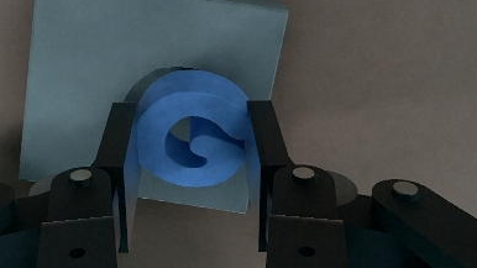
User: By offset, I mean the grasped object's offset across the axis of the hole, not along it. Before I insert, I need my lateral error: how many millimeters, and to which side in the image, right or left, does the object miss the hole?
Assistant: 4 mm, right
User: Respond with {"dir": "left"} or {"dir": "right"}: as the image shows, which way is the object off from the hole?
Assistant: {"dir": "right"}
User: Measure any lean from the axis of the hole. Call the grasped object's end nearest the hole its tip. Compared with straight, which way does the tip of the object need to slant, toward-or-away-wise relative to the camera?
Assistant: Away from the camera
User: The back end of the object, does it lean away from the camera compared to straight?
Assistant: Yes
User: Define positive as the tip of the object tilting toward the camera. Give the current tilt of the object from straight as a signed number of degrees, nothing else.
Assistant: 12
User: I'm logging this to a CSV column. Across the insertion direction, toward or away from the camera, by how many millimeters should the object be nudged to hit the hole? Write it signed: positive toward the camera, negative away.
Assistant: -5
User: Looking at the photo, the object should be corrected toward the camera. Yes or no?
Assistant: No
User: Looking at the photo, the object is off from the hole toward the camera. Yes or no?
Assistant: Yes
